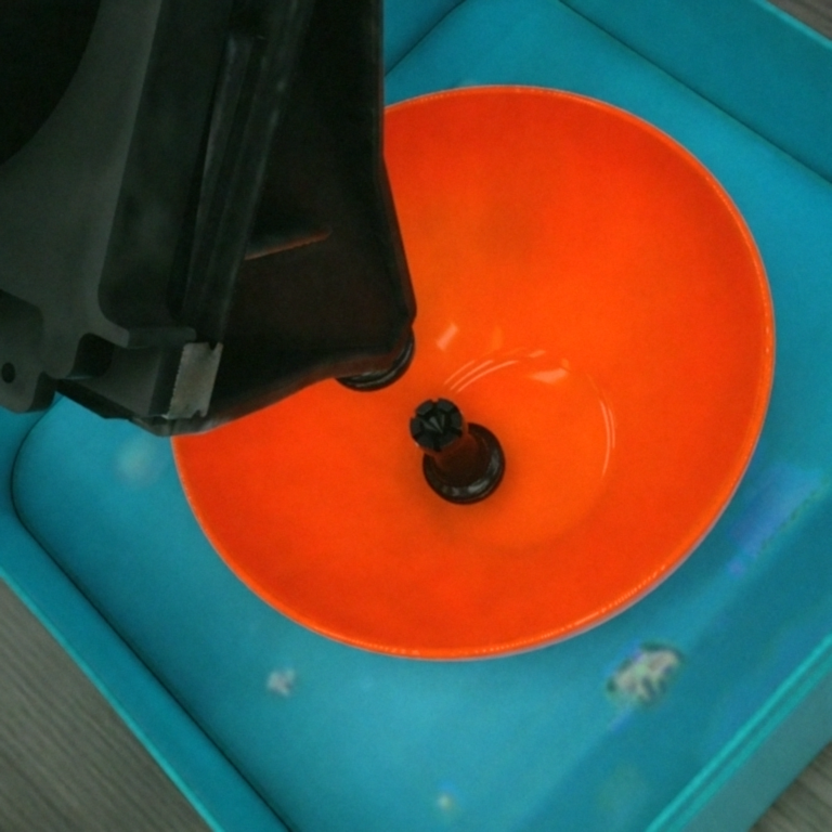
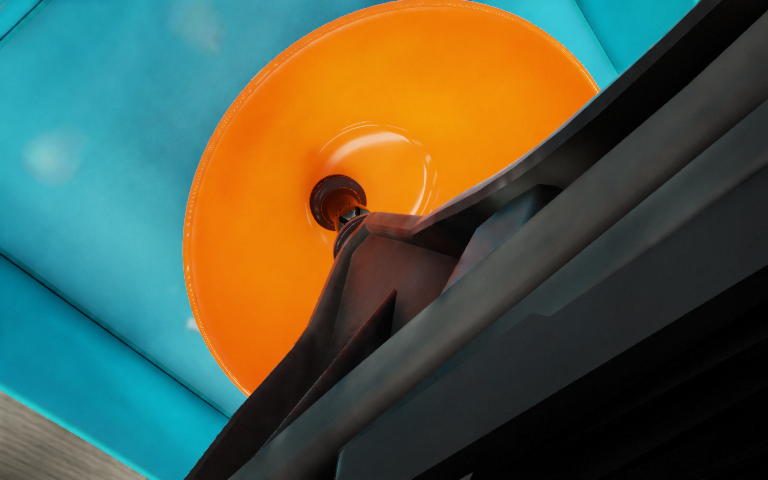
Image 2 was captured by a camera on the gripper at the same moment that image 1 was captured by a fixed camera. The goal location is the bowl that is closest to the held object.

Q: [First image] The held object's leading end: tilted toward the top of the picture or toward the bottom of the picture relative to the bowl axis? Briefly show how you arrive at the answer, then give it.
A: Leading end at (371, 352)
10 mm back along its center line: (357, 325)
If it were straight, that would be at (355, 329)
The difference has a component of 3.6 px toward the top of the picture
At about 5.04 px/mm, that's 3.6 / 5.04 = 0.7 mm
Its rear end leans asin(0.7 / 10) = 4° that way, so its leading end points toward the bottom of the picture
=> down
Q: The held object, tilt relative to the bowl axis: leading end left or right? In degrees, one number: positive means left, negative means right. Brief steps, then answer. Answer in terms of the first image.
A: Leading end at (371, 352)
10 mm back along its center line: (357, 325)
If it were straight, that would be at (355, 329)
The difference has a component of 1.3 px right
At about 5.36 px/mm, that's 1.3 / 5.36 = 0.2 mm
Its rear end leans asin(0.2 / 10) = 1° that way, so its leading end points left
=> 1
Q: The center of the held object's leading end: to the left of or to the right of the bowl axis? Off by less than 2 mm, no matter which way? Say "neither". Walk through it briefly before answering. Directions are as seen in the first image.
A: Leading end at (371, 352), bowl at (455, 350)
Gap along the axis ≈ 1.0 mm
Pushed straight in, it lands at (373, 354)
Its miss has a component of 82.4 px left
Scale that way ≈ 5.26 px/mm
Offset = 82.4 / 5.26 = 15.7 mm
=> left
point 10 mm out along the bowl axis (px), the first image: (441, 327)
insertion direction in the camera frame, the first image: [0.27, 0.37, 0.89]
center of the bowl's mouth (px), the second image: (428, 248)
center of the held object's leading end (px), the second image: (367, 248)
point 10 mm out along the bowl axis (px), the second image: (443, 263)
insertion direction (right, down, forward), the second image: [-0.30, -0.34, 0.89]
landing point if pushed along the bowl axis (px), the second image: (366, 247)
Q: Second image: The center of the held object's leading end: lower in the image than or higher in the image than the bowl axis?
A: higher
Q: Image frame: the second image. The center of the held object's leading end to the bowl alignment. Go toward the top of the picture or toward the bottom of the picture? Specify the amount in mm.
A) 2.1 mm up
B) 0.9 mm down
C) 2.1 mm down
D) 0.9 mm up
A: C
